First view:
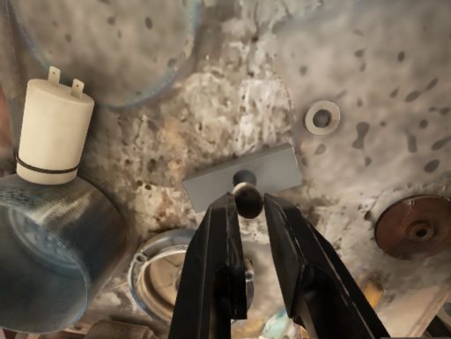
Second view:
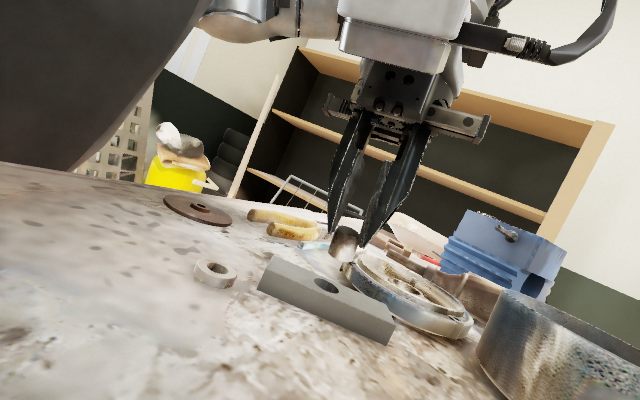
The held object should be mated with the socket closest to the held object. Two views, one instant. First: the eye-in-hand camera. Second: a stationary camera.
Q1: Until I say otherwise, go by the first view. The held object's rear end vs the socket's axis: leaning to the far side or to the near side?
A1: Near side
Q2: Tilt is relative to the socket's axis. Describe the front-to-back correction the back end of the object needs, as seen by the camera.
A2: Leaning away from the camera
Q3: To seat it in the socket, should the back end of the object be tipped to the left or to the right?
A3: left
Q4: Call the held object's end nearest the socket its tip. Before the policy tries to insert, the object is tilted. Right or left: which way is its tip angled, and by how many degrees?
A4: Left, 4 degrees
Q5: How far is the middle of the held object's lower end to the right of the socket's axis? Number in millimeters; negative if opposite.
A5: 0.2
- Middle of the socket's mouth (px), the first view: (244, 181)
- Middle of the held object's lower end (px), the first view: (245, 195)
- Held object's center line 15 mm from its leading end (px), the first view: (248, 203)
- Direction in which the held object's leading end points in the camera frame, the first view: [0.02, -0.14, 0.99]
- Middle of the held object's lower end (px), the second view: (340, 255)
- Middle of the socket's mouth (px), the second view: (326, 285)
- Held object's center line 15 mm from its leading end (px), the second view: (348, 233)
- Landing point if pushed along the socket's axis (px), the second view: (326, 285)
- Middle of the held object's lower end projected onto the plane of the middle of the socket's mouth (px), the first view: (244, 182)
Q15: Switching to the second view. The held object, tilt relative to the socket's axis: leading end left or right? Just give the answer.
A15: Right
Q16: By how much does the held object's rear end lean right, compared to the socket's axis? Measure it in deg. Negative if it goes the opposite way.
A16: -5
